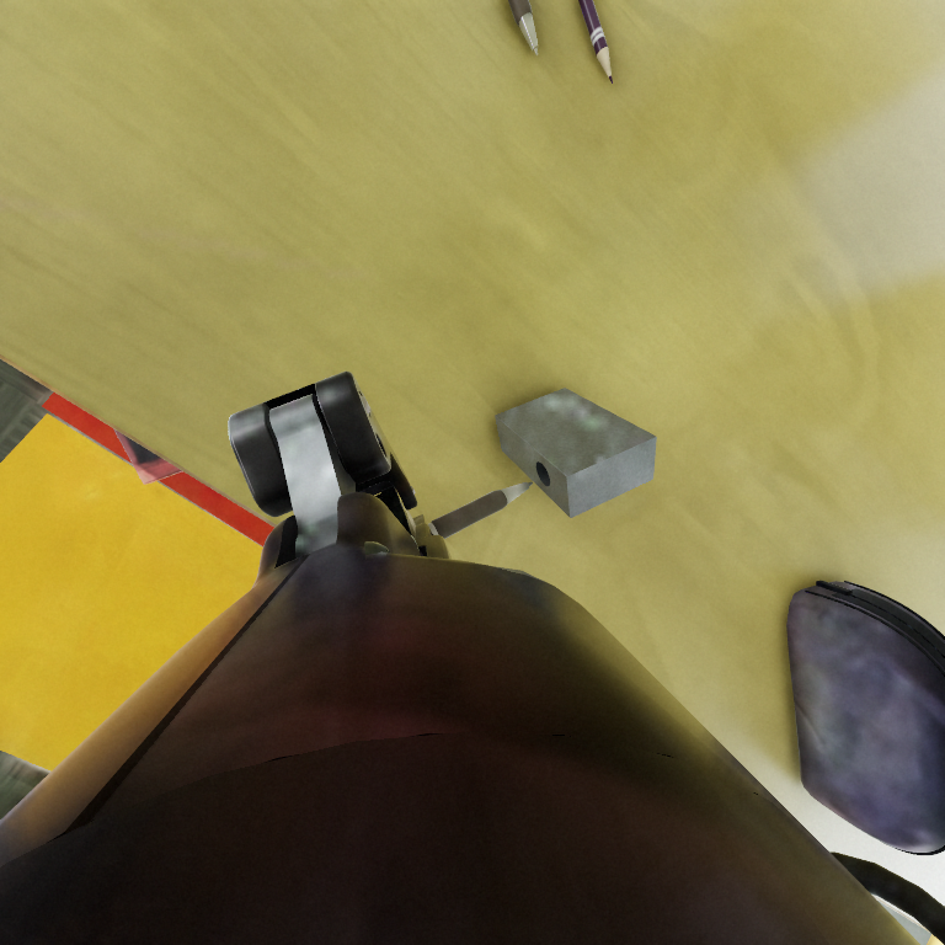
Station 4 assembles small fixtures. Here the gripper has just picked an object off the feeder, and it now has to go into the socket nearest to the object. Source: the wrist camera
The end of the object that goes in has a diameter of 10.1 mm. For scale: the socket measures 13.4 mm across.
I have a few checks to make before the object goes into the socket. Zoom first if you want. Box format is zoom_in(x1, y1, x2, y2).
zoom_in(470, 400, 600, 530)
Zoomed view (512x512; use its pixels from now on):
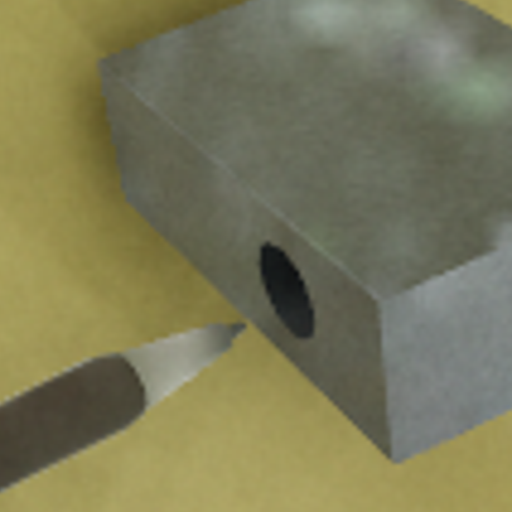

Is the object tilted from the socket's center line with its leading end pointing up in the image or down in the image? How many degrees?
up, 2 degrees

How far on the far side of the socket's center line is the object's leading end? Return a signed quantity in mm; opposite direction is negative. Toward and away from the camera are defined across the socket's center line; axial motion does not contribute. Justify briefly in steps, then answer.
Leading end at (243, 325), socket at (286, 291)
Gap along the axis ≈ 4.7 mm
Pushed straight in, it lands at (274, 311)
Its miss has a component of 19.3 px farther from the camera
Scale that way ≈ 2.74 px/mm
Offset = 19.3 / 2.74 = 7.0 mm
So: 7.0
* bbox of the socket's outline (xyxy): [259, 242, 314, 339]
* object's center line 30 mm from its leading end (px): (52, 421)
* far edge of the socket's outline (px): (269, 299)
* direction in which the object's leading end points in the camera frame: [0.85, -0.39, 0.35]
